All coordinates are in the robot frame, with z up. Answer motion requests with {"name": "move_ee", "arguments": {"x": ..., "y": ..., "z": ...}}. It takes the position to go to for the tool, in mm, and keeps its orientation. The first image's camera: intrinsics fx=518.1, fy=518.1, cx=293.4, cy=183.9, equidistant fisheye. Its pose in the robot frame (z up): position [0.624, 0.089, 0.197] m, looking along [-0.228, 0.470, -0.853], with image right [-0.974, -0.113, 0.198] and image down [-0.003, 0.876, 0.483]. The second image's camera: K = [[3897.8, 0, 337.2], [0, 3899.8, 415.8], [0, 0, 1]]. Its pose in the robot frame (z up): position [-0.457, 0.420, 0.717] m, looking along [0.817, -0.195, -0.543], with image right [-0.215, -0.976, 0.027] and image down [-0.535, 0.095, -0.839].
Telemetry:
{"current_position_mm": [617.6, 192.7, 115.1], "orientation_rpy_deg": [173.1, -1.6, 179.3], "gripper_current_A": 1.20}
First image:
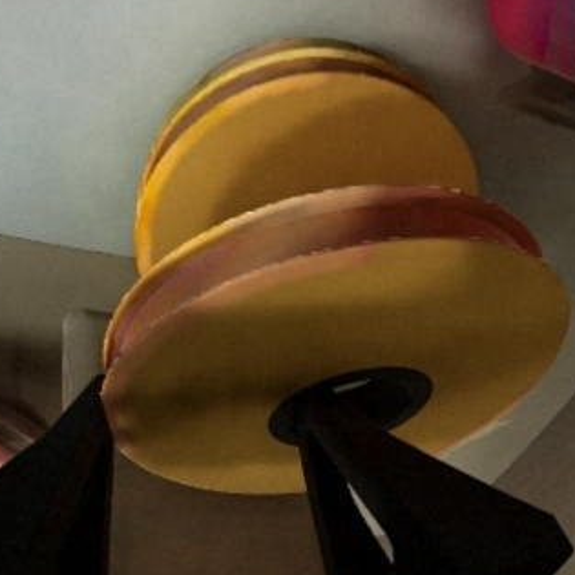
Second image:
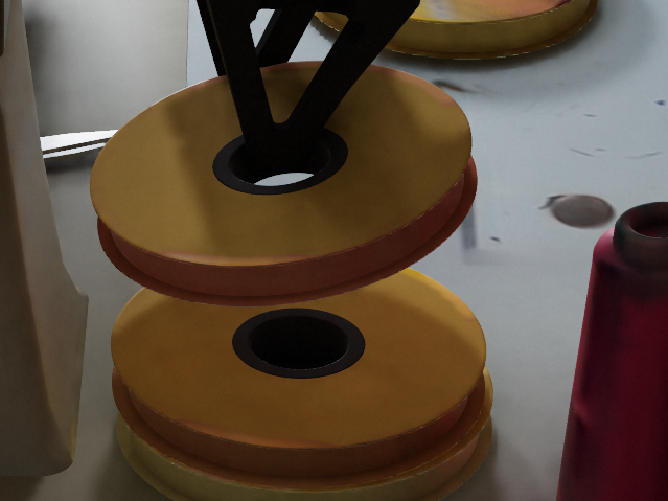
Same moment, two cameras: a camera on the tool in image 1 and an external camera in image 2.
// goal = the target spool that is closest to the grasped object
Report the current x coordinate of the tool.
617.6 mm
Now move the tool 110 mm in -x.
{"name": "move_ee", "arguments": {"x": 507.6, "y": 192.7, "z": 115.1}}
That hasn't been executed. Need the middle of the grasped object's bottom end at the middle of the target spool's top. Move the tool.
{"name": "move_ee", "arguments": {"x": 611.8, "y": 189.2, "z": 65.9}}
